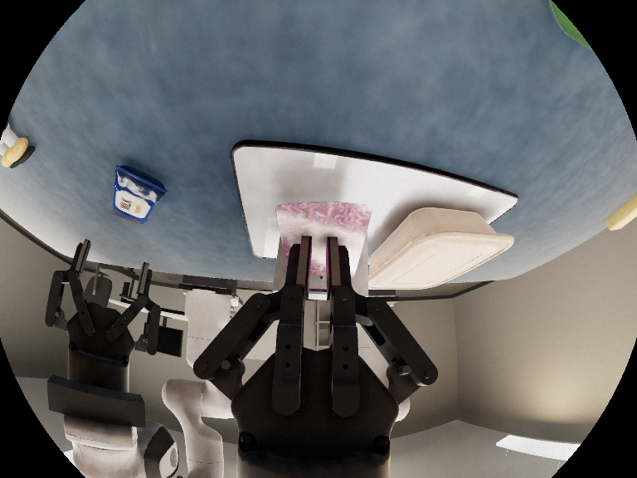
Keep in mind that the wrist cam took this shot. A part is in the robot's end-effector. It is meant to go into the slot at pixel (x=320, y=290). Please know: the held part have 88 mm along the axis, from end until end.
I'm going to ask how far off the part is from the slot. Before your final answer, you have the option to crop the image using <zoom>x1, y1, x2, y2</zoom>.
<zoom>240, 150, 390, 300</zoom>
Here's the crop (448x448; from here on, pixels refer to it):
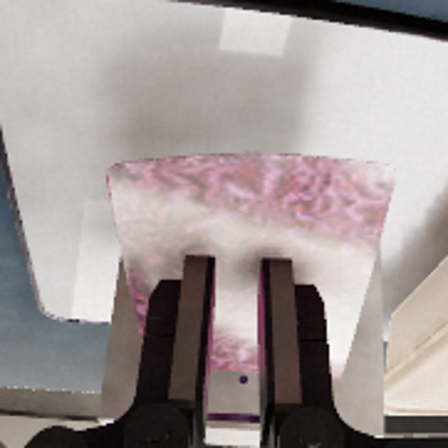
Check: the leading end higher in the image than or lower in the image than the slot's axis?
Higher
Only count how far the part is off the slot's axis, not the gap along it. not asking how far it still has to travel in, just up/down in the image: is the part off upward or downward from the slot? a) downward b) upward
b
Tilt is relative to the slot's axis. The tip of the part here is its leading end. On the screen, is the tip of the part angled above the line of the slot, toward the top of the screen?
No
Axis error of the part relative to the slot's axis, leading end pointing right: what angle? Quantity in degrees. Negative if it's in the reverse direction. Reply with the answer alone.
-1
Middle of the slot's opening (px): [241, 418]
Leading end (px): [244, 373]
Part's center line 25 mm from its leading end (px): [245, 329]
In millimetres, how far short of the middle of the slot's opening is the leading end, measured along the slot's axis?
Can't tell exactly when looking along the axis: probably 18 to 41 mm. A side view would help.
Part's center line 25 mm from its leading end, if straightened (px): [245, 345]
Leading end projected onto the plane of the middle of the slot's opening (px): [243, 391]
